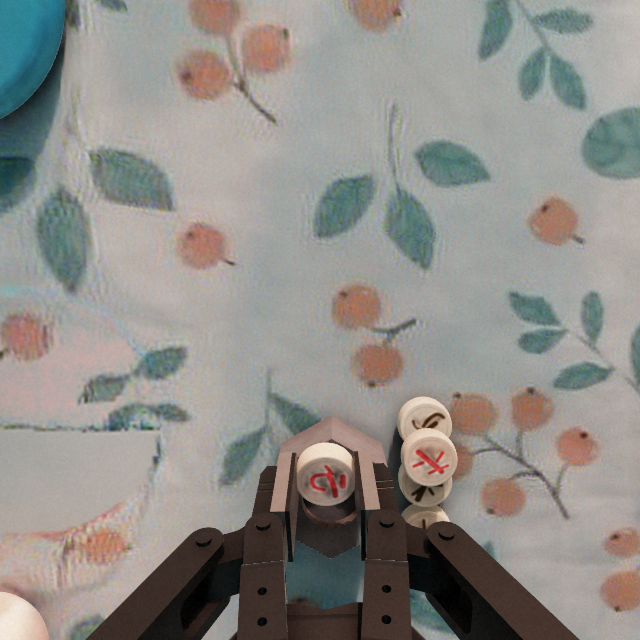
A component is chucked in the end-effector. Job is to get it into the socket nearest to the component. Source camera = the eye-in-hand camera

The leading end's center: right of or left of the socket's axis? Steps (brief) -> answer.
Leading end at (325, 466), socket at (331, 499)
Gap along the axis ≈ 5.1 mm
Pushed straight in, it lands at (325, 461)
Its miss has a component of 6.1 px left
Scale that way ≈ 2.31 px/mm
Offset = 6.1 / 2.31 = 2.6 mm
Answer: Left
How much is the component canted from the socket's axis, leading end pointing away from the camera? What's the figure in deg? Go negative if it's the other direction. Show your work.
If it were straight, the component would be seen about 24° from end-on
It's seen about 36° from end-on
Its rear end leans 36 - 24 = 12° away from the camera, so its leading end points towards the camera
Answer: -12
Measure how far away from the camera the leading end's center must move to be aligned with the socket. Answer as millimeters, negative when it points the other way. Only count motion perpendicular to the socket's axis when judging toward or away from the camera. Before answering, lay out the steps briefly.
Leading end at (325, 466), socket at (331, 499)
Gap along the axis ≈ 5.1 mm
Pushed straight in, it lands at (325, 461)
Its miss has a component of 38.0 px towards the camera
Scale that way ≈ 2.2 px/mm
Offset = 38.0 / 2.2 = 17.3 mm
Answer: 17.3
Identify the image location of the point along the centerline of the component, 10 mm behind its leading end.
(325, 481)
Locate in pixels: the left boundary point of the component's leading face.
(296, 466)
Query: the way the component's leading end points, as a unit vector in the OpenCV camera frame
[0.01, -0.34, 0.94]
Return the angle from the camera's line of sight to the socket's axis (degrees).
27°
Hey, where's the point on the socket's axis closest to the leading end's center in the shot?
(331, 505)
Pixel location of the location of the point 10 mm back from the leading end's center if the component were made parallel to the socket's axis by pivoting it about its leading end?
(325, 477)
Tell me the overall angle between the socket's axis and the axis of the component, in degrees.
12°
